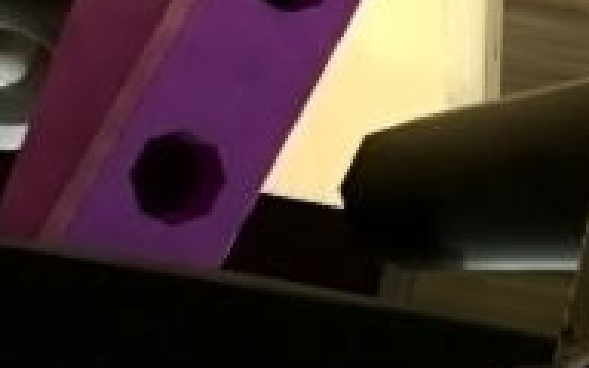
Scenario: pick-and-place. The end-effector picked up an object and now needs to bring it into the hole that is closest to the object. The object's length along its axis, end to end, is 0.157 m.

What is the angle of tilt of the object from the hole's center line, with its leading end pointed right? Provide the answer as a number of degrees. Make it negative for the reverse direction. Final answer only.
-1

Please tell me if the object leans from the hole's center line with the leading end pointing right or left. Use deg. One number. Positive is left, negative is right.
1

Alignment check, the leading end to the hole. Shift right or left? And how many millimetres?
7.0 mm right

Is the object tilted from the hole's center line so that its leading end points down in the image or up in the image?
down

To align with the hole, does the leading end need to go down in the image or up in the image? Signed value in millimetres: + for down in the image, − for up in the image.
3.8

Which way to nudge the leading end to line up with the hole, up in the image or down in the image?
down
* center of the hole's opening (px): (178, 177)
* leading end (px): (404, 194)
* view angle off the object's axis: 18 degrees
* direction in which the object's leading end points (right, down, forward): [-0.39, 0.22, 0.89]

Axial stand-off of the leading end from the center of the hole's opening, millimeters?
Hard to tell when looking along the axis: probably 162 to 200 mm. A side view would settle it.
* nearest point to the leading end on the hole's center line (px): (470, 231)
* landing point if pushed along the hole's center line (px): (139, 156)
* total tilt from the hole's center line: 5 degrees
